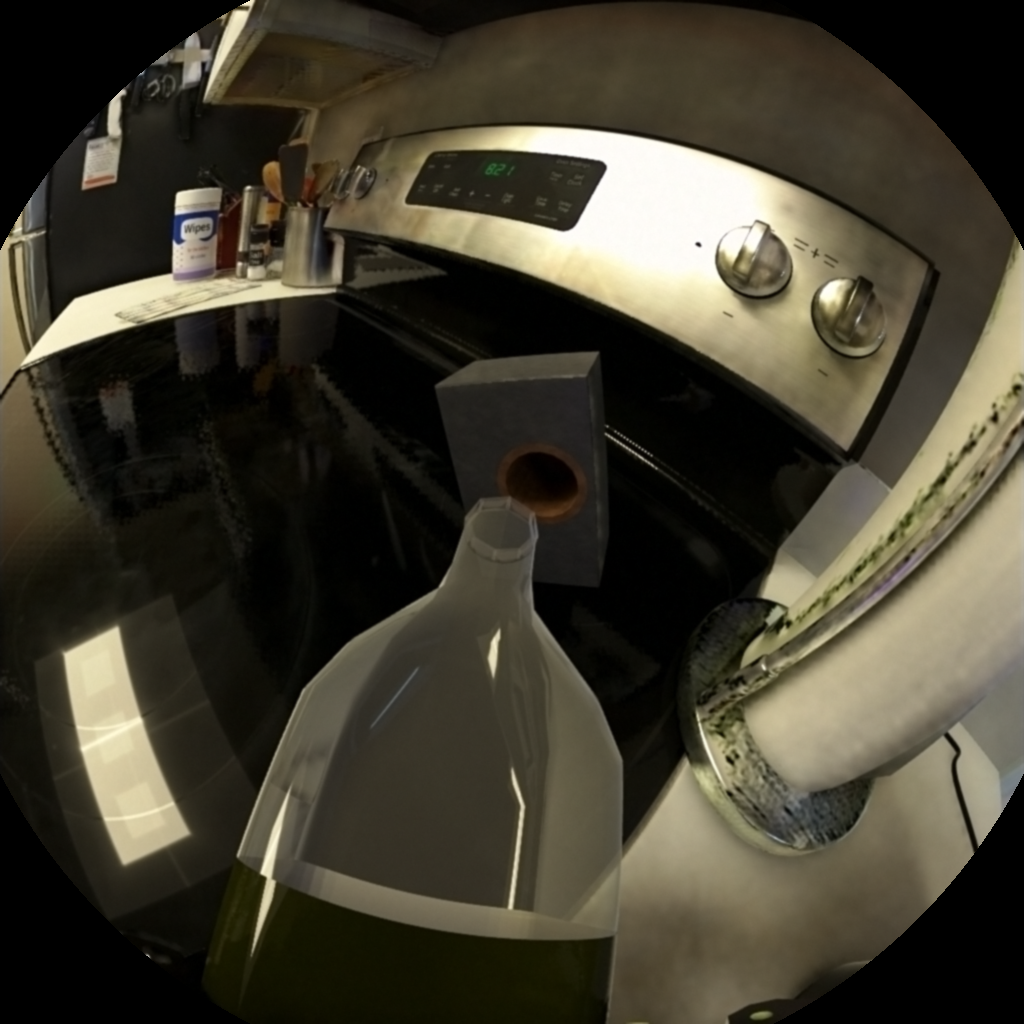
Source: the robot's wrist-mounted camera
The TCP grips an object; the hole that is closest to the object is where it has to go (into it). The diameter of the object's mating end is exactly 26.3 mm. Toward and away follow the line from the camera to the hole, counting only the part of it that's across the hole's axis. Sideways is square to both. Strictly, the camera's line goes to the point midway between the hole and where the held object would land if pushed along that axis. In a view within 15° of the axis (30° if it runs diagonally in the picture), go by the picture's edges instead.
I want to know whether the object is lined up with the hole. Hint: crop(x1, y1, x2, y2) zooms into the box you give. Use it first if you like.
crop(350, 400, 740, 790)
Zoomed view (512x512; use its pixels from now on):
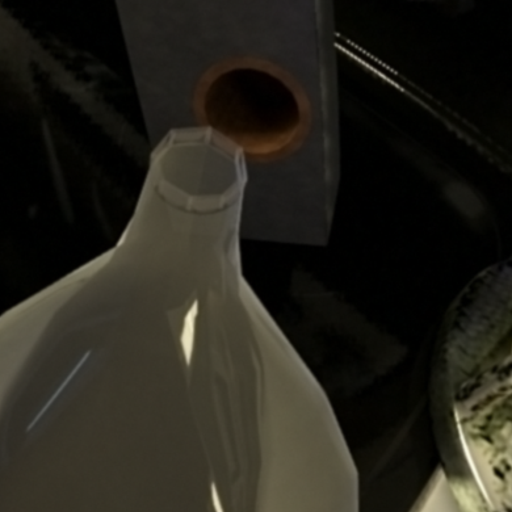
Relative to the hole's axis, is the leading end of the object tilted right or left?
left
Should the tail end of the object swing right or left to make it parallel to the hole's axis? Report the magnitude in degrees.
left, 11°
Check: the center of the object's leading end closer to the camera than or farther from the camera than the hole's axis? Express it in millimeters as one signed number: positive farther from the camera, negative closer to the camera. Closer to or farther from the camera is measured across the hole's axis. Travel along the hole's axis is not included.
-0.4
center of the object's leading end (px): (199,165)
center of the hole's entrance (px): (251,112)
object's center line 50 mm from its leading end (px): (164,327)
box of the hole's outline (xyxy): [204, 68, 299, 153]
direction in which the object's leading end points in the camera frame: [0.12, -0.60, 0.79]
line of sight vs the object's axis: 40°
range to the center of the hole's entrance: 16.3 cm
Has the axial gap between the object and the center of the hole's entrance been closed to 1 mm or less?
no
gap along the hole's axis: 33.6 mm
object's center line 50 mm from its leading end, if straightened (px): (118,313)
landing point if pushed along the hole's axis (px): (233,102)
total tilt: 11°
